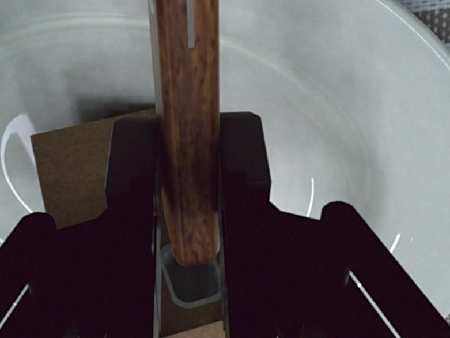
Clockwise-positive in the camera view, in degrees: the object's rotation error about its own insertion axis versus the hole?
5°
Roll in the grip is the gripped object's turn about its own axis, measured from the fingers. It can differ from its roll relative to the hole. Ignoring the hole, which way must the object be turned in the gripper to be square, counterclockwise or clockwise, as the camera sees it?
It must be turned clockwise in the gripper.
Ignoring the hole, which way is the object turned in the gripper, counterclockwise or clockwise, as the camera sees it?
It's turned counterclockwise in the gripper.
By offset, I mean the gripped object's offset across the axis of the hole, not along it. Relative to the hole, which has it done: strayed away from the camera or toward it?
toward
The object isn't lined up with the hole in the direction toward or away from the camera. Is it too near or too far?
Too near
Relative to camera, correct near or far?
Far
